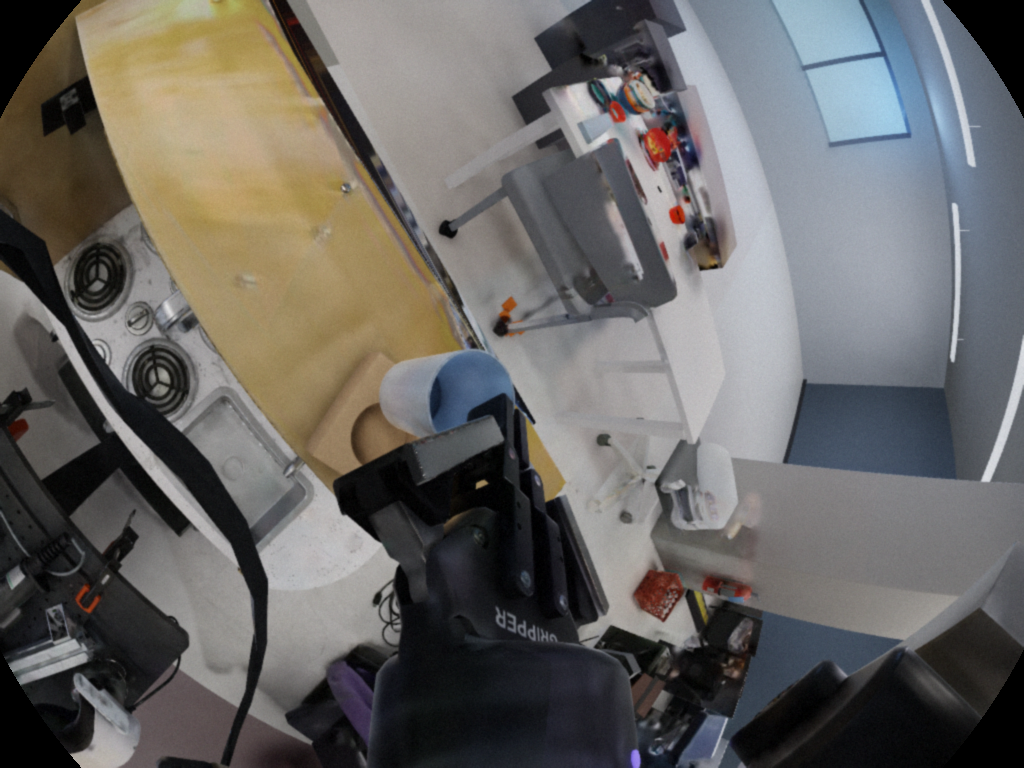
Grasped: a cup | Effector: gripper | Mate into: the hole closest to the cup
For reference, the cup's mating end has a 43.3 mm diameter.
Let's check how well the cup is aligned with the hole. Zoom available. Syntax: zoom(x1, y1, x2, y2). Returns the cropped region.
zoom(270, 240, 510, 480)
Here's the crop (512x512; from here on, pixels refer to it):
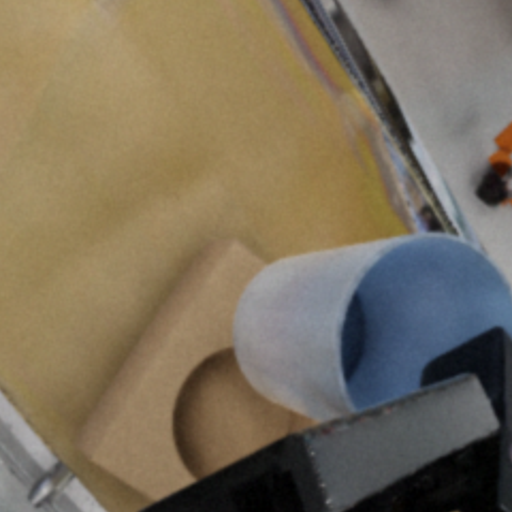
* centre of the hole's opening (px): (244, 421)
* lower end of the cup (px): (300, 331)
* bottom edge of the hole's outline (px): (227, 495)
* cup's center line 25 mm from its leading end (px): (344, 336)
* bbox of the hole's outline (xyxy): [172, 345, 311, 496]
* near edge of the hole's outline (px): (174, 405)
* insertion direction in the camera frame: [-0.64, -0.03, 0.77]
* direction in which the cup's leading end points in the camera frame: [-0.65, -0.02, 0.76]
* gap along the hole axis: 29 mm
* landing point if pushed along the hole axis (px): (261, 326)
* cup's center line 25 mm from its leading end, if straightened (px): (343, 337)
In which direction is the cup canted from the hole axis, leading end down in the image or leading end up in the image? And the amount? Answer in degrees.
0°
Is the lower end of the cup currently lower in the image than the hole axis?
no
